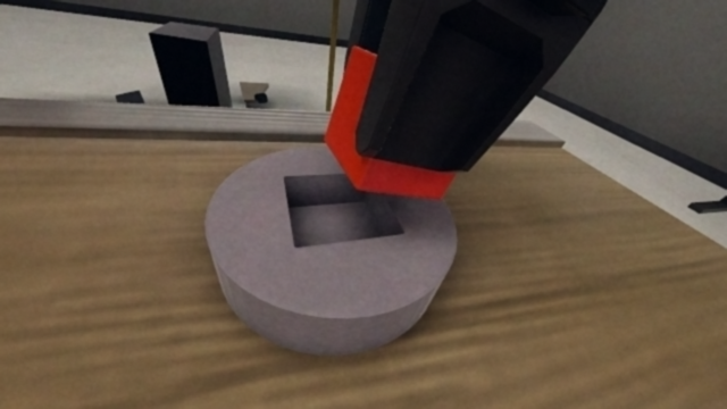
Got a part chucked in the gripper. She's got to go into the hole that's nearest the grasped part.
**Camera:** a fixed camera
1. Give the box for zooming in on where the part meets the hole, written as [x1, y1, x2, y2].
[270, 20, 540, 290]
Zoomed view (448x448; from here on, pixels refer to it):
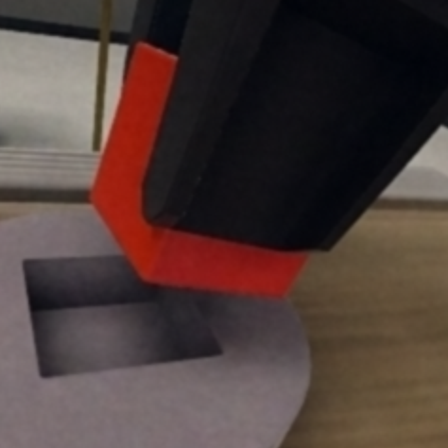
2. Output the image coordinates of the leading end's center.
(182, 248)
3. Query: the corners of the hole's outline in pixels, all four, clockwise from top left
(21, 259), (166, 253), (225, 355), (40, 378)
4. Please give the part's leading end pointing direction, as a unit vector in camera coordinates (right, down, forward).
[-0.35, 0.81, 0.47]
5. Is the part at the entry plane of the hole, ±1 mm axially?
no
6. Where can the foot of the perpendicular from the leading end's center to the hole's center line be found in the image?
(121, 259)
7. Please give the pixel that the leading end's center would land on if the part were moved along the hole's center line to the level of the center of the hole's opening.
(172, 290)
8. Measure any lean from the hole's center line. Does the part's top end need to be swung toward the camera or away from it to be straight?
The top end needs to be swung toward the camera.
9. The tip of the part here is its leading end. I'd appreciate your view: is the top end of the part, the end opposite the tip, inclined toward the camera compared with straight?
No
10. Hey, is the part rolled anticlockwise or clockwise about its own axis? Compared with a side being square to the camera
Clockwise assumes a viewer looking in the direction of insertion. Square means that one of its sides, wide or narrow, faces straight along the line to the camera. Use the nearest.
anticlockwise
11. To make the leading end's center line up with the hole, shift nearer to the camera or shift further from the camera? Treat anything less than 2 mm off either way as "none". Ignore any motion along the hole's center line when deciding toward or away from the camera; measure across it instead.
nearer
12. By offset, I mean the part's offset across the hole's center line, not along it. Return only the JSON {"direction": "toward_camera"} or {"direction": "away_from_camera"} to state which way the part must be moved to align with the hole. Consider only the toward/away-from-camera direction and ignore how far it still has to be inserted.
{"direction": "toward_camera"}
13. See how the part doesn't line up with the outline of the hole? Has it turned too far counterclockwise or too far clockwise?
counterclockwise
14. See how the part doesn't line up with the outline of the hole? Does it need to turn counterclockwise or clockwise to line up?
clockwise
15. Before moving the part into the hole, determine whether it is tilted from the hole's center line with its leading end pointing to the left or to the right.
left
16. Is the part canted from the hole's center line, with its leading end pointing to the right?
no
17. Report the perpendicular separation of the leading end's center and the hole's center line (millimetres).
12
